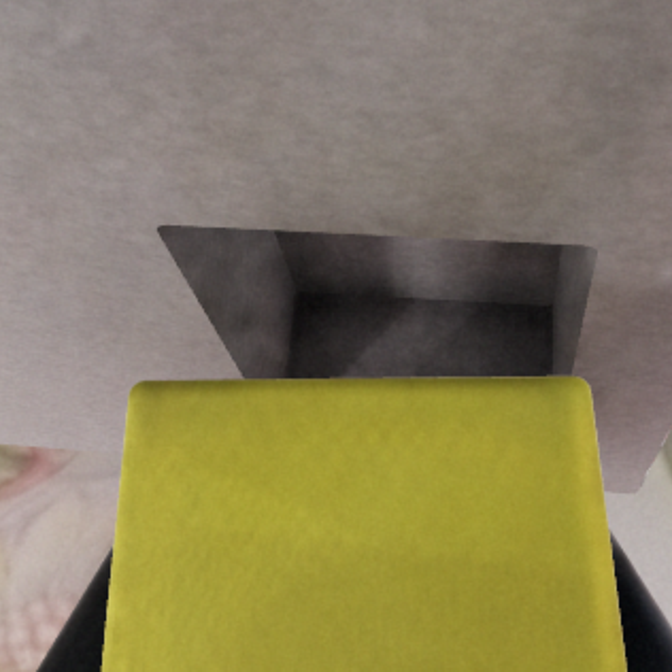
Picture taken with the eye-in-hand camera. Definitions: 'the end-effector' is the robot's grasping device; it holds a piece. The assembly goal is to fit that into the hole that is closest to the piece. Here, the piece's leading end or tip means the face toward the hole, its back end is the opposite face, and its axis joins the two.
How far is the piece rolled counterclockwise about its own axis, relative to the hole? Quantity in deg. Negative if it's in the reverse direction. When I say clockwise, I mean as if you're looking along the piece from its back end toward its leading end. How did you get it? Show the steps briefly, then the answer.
Across its leading end, its midline runs from (185, 485) to (535, 482)
Matched to the hole, that would run from (187, 489) to (536, 478)
So it's rolled about 5° clockwise
=> -5

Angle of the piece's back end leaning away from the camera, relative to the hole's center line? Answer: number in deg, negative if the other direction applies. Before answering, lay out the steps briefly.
If it were straight, the piece would be seen about 79° from end-on
It's seen about 77° from end-on
Its back end leans 79 - 77 = 2° closer to the camera, so its leading end points farther from the camera
=> -2

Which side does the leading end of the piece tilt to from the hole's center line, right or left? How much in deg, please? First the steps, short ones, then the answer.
Leading end at (359, 483)
10 mm back along its center line: (361, 613)
If it were straight, that would be at (348, 613)
The difference has a component of 12.9 px right
At about 12.49 px/mm, that's 12.9 / 12.49 = 1.0 mm
Its back end leans asin(1.0 / 10) = 6° that way, so its leading end points left
=> 6° left
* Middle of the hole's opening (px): (396, 367)
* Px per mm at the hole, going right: 11.2
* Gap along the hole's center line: 10.3 mm
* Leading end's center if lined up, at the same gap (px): (388, 487)
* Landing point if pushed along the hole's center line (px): (369, 364)
